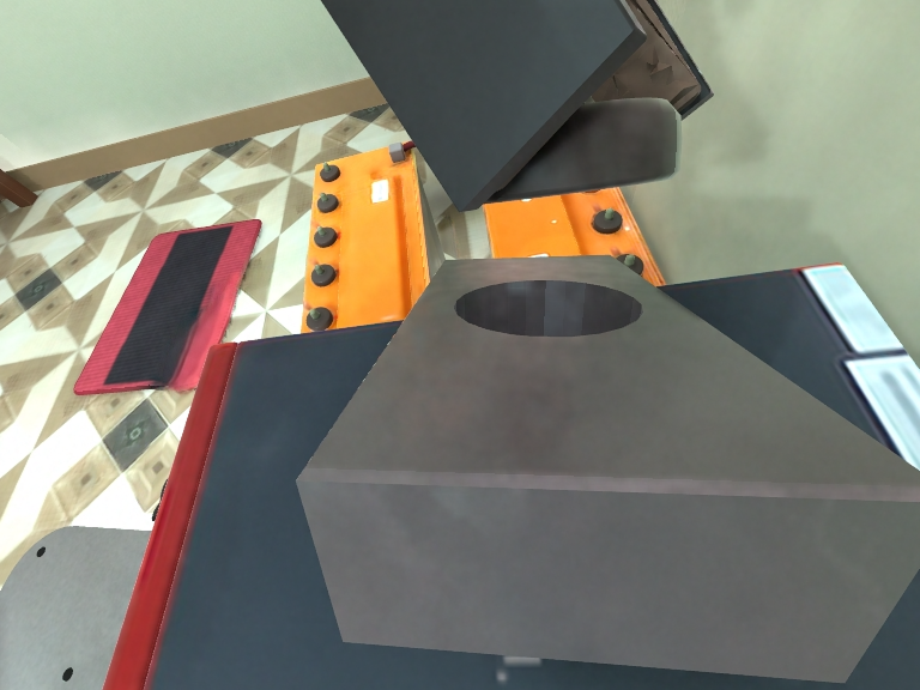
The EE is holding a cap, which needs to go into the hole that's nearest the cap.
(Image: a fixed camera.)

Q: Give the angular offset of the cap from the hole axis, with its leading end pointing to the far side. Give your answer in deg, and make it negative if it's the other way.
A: -1
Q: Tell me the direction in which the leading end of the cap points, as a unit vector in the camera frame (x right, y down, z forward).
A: [0.13, 0.92, 0.36]
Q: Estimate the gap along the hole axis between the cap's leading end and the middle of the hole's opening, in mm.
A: 21
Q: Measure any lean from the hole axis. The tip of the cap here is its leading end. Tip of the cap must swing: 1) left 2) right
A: 1
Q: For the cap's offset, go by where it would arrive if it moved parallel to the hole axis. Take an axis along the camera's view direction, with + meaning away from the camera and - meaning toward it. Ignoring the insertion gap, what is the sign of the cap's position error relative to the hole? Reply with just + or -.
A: -
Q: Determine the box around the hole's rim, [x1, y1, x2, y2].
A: [453, 280, 643, 337]
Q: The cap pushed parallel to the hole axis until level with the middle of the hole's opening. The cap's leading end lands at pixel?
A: [555, 305]
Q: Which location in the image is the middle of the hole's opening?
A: [543, 302]
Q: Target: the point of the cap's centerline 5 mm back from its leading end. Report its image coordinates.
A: [560, 161]
